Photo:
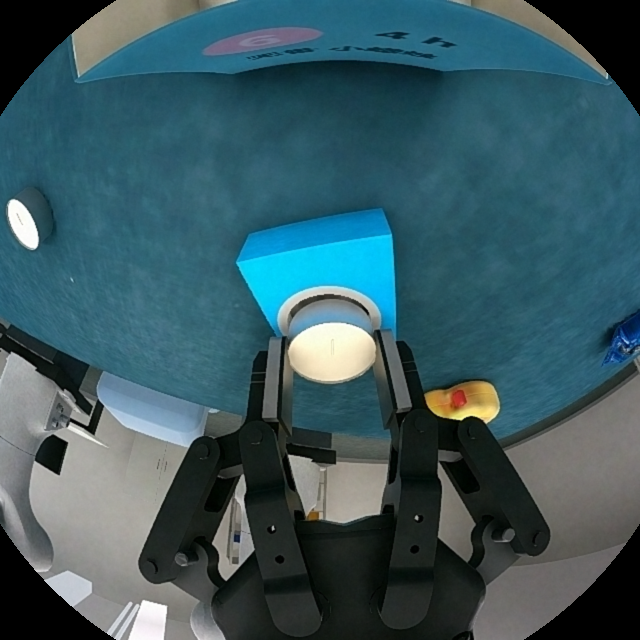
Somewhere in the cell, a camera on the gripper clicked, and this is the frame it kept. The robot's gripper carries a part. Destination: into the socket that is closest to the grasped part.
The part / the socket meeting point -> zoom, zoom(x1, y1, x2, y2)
zoom(250, 270, 410, 430)
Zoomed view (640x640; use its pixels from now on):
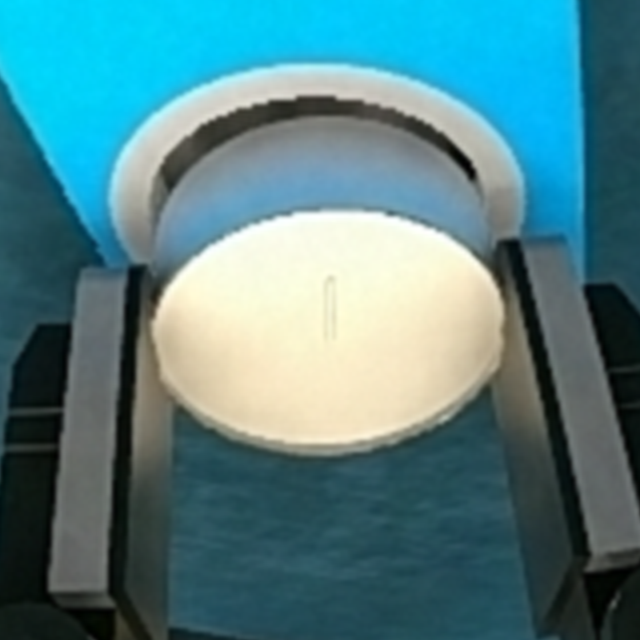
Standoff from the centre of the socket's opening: 4 mm
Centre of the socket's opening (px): [317, 220]
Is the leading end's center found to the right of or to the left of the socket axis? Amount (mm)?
Right, 1 mm
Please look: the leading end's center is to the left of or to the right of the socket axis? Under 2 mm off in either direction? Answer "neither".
neither
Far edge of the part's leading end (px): [321, 360]
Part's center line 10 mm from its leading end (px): [326, 312]
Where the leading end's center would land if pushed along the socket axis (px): [322, 221]
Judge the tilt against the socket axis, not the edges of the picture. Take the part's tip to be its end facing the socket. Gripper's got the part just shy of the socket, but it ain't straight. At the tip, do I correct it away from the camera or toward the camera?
Toward
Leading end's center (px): [322, 249]
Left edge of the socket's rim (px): [149, 218]
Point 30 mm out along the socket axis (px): [313, 450]
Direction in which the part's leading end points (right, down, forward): [-0.02, -0.63, 0.77]
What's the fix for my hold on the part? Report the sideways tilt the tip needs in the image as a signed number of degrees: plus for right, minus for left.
3°
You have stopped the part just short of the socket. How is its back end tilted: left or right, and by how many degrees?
Right, 3°
